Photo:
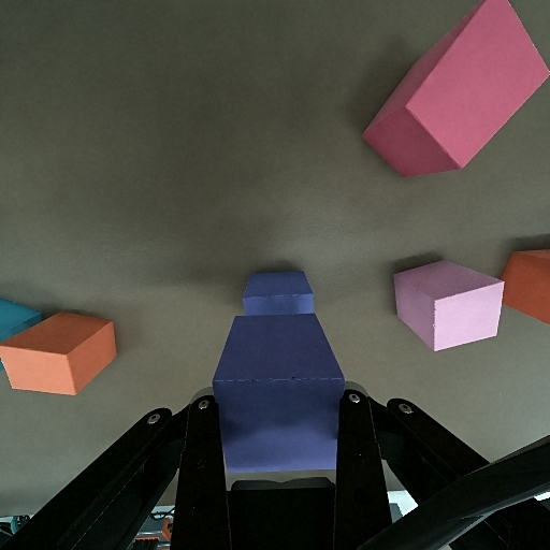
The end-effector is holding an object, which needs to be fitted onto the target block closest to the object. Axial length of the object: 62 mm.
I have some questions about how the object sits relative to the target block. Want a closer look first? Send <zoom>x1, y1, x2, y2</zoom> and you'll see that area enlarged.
<zoom>120, 270, 390, 540</zoom>
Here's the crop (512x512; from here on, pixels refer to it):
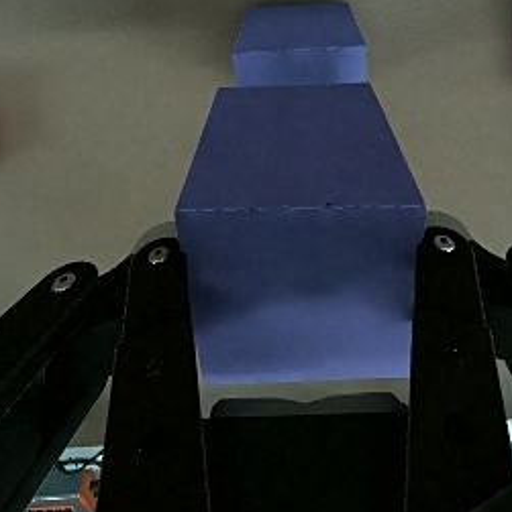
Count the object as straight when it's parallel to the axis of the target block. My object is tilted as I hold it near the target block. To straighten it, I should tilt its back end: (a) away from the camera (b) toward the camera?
a
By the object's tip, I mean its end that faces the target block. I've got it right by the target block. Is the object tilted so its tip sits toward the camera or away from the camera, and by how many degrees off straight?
Tip away from the camera, 7°
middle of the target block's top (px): (303, 105)
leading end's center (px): (297, 147)
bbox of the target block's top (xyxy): [231, 45, 368, 158]
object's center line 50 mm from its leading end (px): (301, 260)
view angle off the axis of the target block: 37 degrees
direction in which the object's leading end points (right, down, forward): [-0.02, -0.26, 0.97]
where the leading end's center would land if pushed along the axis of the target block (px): (295, 108)
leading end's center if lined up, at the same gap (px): (306, 143)
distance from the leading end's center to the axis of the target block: 4.4 mm
